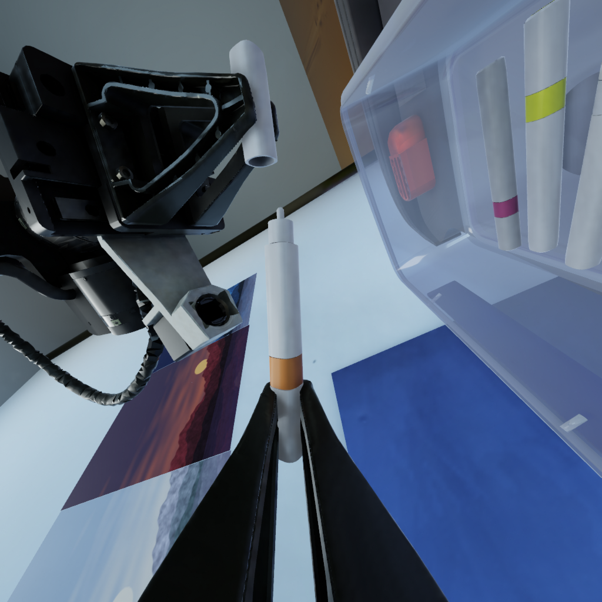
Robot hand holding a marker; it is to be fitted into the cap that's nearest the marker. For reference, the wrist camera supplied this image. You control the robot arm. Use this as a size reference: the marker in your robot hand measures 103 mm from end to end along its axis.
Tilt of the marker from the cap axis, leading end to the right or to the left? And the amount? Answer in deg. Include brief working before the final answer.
Leading end at x=280, y=207
50 mm back along its center line: x=284, y=329
If it were straight, that would be at x=294, y=322
The difference has a component of 10.7 px to the left
At about 2.27 px/mm, that's 10.7 / 2.27 = 4.7 mm
Its tail end leans asin(4.7 / 50) = 5° that way, so its leading end points to the right
=> 5° right
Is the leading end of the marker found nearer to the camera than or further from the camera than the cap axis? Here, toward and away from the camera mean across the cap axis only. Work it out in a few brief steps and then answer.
Leading end at x=280, y=207, cap at x=261, y=161
Gap along the axis ≈ 20.5 mm
Pushed straight in, it lands at x=272, y=150
Its miss has a component of 10.4 px nearer to the camera
Scale that way ≈ 1.01 px/mm
Offset = 10.4 / 1.01 = 10.3 mm
=> nearer
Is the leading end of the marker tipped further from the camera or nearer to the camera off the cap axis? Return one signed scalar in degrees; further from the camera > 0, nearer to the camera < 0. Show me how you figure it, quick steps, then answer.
If it were straight, the marker would be seen about 81° from end-on
It's seen about 68° from end-on
Its tail end leans 81 - 68 = 13° nearer to the camera, so its leading end points further from the camera
=> 13
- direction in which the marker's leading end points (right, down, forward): [-0.04, -1.00, -0.03]
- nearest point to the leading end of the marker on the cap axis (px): x=268, y=212
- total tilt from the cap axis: 14°
